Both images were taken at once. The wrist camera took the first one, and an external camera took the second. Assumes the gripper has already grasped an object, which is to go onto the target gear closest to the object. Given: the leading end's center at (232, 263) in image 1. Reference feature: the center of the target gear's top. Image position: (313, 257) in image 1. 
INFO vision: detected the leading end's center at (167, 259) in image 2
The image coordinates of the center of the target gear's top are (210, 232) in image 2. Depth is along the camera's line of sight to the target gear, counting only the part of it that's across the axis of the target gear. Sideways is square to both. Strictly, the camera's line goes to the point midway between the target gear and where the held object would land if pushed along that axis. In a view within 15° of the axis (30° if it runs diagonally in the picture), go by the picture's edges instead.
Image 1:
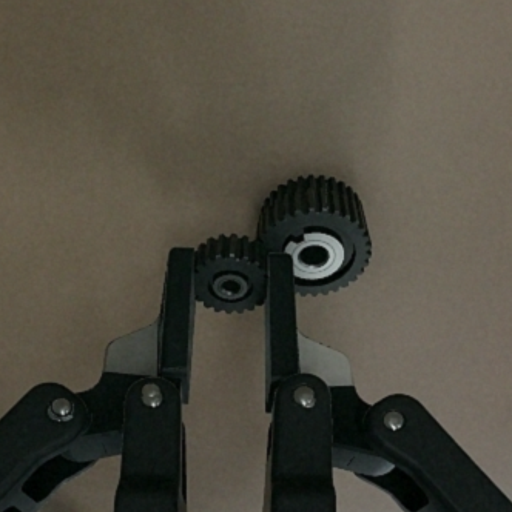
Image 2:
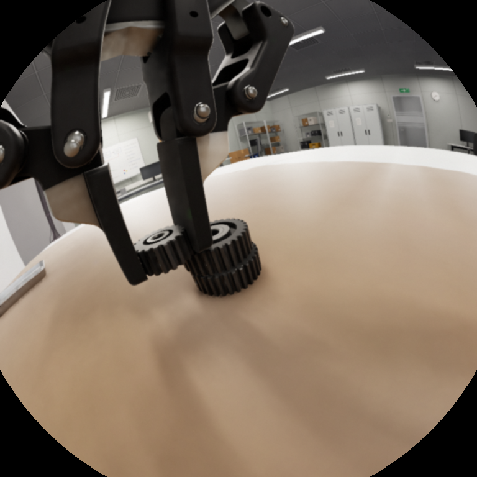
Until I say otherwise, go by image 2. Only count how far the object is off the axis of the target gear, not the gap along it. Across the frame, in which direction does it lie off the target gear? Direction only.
left

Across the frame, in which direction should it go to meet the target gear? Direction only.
right

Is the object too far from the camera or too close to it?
Too close to the camera, by 9 mm.

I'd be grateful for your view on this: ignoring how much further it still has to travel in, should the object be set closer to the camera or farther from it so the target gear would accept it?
farther

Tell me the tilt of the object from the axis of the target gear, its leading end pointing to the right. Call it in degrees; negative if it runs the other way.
-1
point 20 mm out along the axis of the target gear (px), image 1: (317, 308)
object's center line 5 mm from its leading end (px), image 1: (231, 275)
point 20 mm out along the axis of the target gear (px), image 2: (196, 188)
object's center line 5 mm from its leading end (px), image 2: (162, 247)
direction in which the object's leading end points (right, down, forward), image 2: [0.23, 0.89, 0.41]
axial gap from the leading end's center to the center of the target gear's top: 0.000 m
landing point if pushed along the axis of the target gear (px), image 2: (167, 259)
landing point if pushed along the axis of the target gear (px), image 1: (232, 262)

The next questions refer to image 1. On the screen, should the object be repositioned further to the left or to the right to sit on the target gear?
It should be repositioned further to the right.
